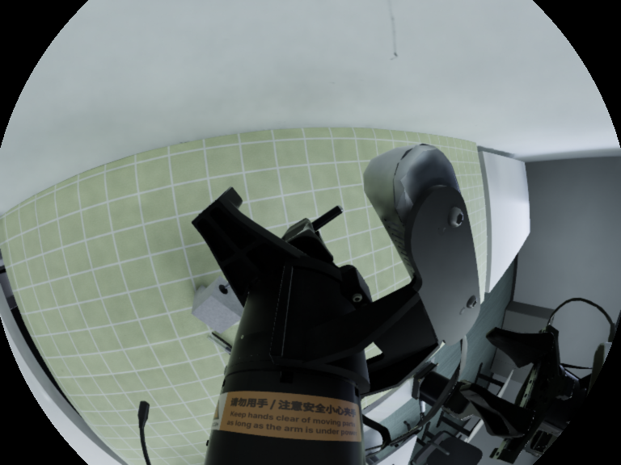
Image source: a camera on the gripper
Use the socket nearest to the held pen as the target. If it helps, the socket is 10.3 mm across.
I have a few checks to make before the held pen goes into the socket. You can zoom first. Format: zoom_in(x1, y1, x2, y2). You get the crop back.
zoom_in(180, 240, 280, 340)
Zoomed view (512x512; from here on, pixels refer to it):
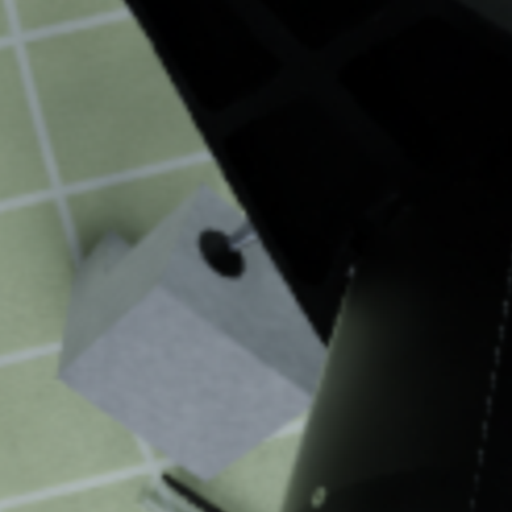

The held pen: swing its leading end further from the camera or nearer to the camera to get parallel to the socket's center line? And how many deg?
Hard to tell from this view: somewhere between 1.0 degrees further and 29.0 degrees further. A closer look or another angle would help.

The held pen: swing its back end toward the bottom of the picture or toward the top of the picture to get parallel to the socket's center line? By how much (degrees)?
Can't tell exactly from this view: probably between 14.0 degrees up and 15.0 degrees down. I'd look again from closer, or from another side.

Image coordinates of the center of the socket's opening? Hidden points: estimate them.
[221, 253]

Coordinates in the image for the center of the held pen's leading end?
[232, 245]

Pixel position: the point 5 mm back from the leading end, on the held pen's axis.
[250, 232]

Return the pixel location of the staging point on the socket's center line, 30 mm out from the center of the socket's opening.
[318, 169]

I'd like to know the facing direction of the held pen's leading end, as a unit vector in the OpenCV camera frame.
[-0.82, 0.56, 0.07]

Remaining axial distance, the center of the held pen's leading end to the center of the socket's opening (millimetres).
4 mm

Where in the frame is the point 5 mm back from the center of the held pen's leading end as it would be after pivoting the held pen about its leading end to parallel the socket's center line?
[247, 231]

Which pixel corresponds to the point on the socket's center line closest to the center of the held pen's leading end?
[232, 244]

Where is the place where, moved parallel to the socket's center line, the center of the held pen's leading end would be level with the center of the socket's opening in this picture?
[221, 254]
